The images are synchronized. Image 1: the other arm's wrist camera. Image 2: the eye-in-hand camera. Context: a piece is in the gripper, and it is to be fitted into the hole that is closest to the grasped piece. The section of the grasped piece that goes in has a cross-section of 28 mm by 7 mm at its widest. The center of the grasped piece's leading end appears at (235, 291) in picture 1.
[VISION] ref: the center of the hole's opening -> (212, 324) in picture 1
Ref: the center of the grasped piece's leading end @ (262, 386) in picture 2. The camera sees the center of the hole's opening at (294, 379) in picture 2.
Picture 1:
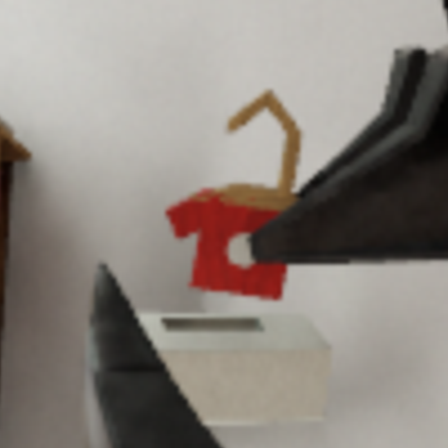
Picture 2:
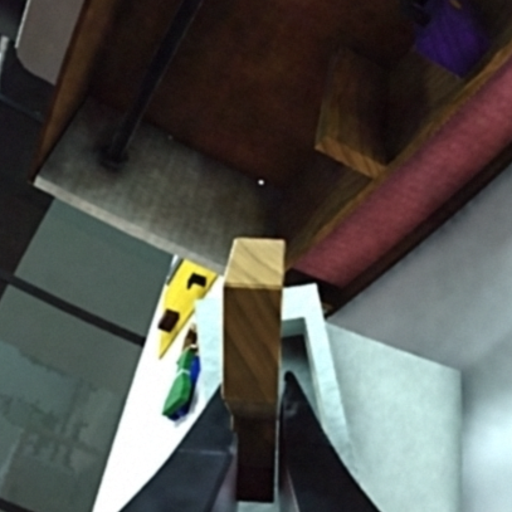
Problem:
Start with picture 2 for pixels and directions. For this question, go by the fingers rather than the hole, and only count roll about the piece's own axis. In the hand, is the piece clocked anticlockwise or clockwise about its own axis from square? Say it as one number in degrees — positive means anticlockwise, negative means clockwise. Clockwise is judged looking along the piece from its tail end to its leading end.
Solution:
-1
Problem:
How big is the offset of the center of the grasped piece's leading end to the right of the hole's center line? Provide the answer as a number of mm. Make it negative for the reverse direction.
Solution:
-7
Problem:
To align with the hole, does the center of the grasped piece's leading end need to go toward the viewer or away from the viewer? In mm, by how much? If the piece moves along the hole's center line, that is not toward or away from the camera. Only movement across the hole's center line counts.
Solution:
away, 5 mm
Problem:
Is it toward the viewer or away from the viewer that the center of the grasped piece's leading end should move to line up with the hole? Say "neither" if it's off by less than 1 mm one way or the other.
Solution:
away
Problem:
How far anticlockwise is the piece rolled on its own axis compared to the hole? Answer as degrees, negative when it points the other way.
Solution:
-12
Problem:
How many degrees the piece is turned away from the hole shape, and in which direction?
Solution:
12° clockwise
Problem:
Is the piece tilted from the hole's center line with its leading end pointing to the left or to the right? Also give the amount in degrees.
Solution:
left, 1 degree
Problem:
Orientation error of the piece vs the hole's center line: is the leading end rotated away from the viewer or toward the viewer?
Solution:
away
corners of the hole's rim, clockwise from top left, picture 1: (160, 317), (257, 318), (265, 330), (164, 329)
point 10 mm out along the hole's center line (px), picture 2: (295, 367)
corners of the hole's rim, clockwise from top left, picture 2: (261, 322), (305, 316), (330, 438), (282, 446)
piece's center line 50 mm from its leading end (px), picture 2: (255, 317)
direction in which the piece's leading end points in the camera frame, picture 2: [-0.02, 0.62, 0.79]
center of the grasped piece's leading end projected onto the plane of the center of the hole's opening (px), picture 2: (264, 401)
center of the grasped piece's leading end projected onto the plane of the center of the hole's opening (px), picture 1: (230, 333)
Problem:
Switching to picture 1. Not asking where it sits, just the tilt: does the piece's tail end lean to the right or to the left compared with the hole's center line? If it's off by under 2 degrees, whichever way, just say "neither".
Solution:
right
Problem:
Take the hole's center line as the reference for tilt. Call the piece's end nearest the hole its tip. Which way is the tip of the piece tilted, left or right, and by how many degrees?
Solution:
Left, 5 degrees
